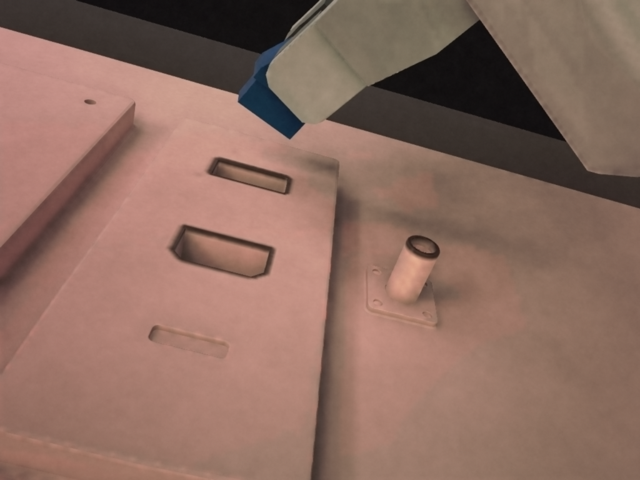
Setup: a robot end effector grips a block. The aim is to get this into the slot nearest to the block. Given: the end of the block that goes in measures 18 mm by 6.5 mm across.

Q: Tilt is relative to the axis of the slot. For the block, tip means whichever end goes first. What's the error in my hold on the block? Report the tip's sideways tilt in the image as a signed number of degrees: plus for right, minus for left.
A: -26°
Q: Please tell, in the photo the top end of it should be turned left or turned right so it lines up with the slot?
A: left
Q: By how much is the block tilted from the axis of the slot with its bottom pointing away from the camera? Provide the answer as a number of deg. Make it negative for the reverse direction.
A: 3
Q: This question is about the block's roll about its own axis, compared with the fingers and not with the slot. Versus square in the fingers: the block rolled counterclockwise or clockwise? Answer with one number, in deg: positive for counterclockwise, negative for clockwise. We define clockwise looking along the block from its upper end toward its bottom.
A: 12
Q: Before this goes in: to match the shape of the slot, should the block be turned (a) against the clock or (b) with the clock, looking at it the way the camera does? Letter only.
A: b
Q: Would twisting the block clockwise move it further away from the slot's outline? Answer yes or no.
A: No
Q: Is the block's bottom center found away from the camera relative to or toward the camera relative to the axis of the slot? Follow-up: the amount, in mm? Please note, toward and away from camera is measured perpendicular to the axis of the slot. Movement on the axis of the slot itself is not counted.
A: 7 mm away
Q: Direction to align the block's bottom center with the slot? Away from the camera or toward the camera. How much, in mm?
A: 7 mm toward
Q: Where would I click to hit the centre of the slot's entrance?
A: [251, 175]
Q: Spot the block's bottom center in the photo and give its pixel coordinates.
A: [264, 115]
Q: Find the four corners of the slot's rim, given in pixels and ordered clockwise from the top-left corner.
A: [218, 159], [288, 178], [284, 192], [211, 173]
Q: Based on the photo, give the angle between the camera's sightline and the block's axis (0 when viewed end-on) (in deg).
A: 67
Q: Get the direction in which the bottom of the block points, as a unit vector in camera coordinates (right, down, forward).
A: [-0.66, 0.59, 0.46]
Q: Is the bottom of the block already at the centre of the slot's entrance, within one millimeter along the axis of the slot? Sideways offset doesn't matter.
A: no
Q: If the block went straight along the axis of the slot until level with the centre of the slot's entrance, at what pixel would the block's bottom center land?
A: [253, 163]
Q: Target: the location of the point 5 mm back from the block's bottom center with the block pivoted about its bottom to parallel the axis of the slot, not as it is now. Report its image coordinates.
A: [268, 98]
